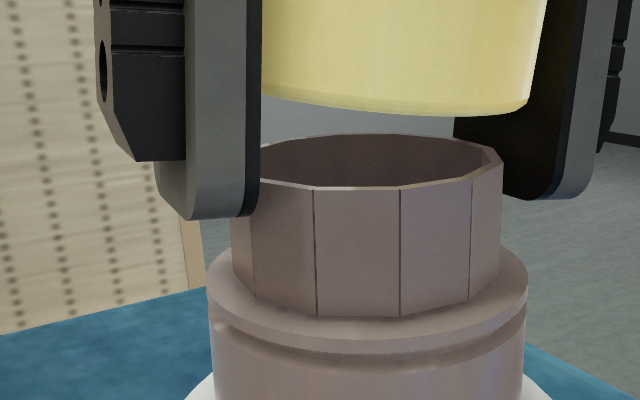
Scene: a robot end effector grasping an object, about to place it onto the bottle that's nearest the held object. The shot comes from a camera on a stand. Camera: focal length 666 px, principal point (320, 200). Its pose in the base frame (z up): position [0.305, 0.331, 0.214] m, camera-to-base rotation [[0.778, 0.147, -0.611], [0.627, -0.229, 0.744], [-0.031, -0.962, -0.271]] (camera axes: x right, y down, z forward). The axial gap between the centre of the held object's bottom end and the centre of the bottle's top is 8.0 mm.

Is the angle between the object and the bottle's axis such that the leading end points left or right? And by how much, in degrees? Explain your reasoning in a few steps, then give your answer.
Leading end at (367, 88)
10 mm back along its center line: (376, 8)
If it were straight, that would be at (366, 8)
The difference has a component of 10.0 px right
At about 7.98 px/mm, that's 10.0 / 7.98 = 1.3 mm
Its tail end leans asin(1.3 / 10) = 7° that way, so its leading end points left
=> left, 7°
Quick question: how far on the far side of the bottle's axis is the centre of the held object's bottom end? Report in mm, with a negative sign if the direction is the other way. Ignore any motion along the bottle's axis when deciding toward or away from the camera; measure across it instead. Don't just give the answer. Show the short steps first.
Leading end at (367, 88), bottle at (363, 155)
Gap along the axis ≈ 8.0 mm
Pushed straight on, it lands at (368, 148)
Its miss has a component of 6.9 px to the far side
Scale that way ≈ 1.56 px/mm
Offset = 6.9 / 1.56 = 4.4 mm
=> 4.4
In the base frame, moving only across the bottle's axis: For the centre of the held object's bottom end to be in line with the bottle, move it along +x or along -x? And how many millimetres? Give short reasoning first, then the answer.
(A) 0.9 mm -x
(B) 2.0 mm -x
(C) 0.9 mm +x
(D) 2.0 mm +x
Move right ≈ -0.7 mm, along [0.82, 0.58, 0.00]
Move to the far side ≈ -4.4 mm, along [-0.58, 0.82, 0.00]
x: -0.7 × 0.82 + -4.4 × -0.58 = 2.0 mm
=> D
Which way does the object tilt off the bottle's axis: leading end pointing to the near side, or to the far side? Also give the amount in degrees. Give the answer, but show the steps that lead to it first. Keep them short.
If it were straight, the object would be seen about 84° from end-on
It's seen about 83° from end-on
Its tail end leans 84 - 83 = 1° to the near side, so its leading end points to the far side
=> far side, 1°
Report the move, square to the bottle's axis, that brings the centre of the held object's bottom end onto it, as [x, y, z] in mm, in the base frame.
[2.0, -4.0, 0.0]
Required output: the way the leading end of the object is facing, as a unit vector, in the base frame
[-0.11, -0.06, -0.99]
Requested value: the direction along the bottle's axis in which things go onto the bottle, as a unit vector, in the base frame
[0.00, 0.00, -1.00]
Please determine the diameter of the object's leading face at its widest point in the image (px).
317 px
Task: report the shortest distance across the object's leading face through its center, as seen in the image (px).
42 px
